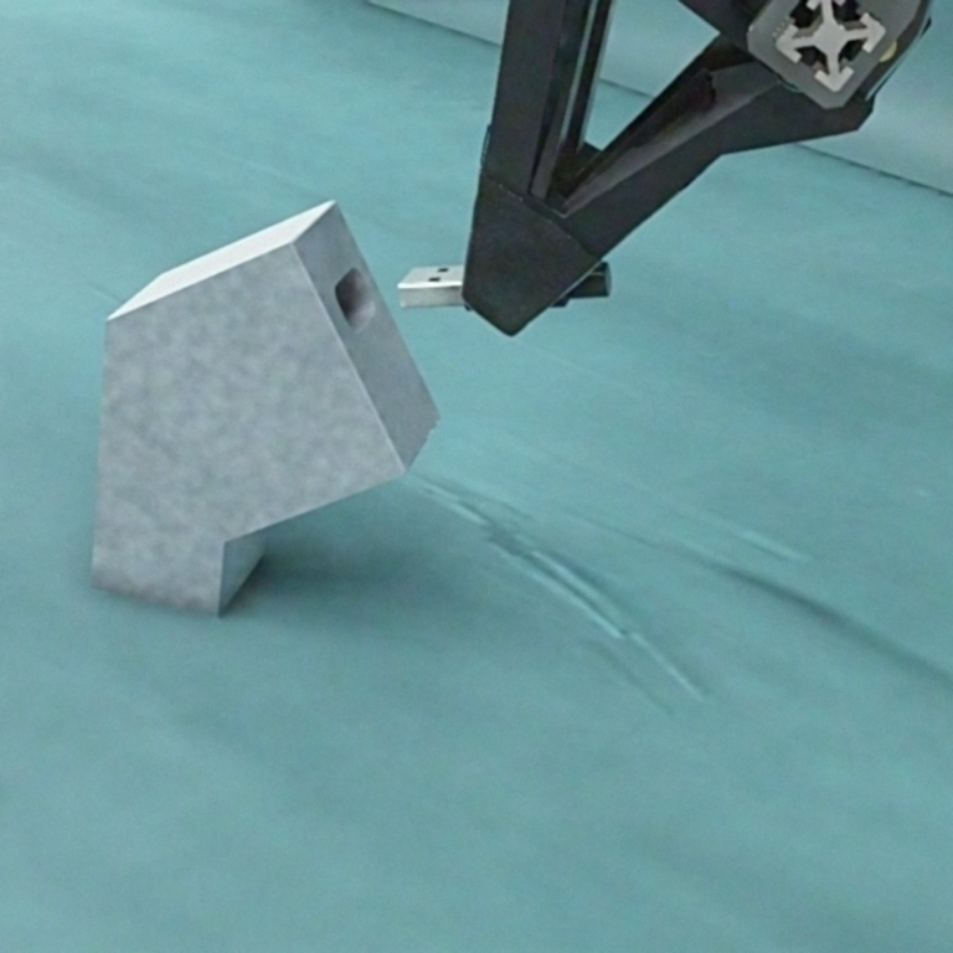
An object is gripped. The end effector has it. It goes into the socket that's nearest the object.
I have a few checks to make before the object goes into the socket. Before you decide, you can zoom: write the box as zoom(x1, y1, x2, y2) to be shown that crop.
zoom(290, 0, 760, 470)
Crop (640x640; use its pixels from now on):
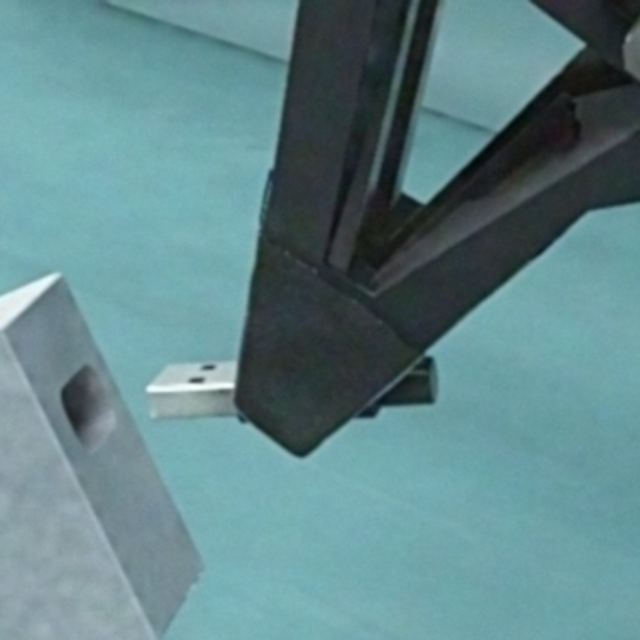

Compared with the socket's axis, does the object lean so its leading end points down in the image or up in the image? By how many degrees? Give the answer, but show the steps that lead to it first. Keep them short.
Leading end at [160, 392]
30 mm back along its center line: [381, 382]
If it were straight, that would be at [362, 309]
The difference has a component of 75.0 px down in the image
At about 7.7 px/mm, that's 75.0 / 7.7 = 9.7 mm
Its tail end leans asin(9.7 / 30) = 19° that way, so its leading end points up in the image
Final answer: 19° up

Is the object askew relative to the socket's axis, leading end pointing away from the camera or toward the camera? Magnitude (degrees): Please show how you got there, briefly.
If it were straight, the object would be seen about 70° from end-on
It's seen about 74° from end-on
Its tail end leans 74 - 70 = 4° away from the camera, so its leading end points toward the camera
Final answer: 4° toward

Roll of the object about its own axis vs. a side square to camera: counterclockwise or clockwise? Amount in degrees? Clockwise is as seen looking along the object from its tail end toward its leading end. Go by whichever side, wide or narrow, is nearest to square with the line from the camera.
15° counterclockwise

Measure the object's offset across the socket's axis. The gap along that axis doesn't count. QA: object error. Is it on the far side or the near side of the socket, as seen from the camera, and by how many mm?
Near side, 8.9 mm

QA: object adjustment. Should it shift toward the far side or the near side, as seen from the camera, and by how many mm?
Far side, 8.9 mm
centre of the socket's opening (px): [89, 408]
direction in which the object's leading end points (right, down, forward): [-0.97, 0.02, 0.24]
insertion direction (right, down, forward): [-0.88, 0.32, 0.34]
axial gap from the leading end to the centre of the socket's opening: 13.9 mm
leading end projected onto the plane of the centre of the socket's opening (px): [71, 428]
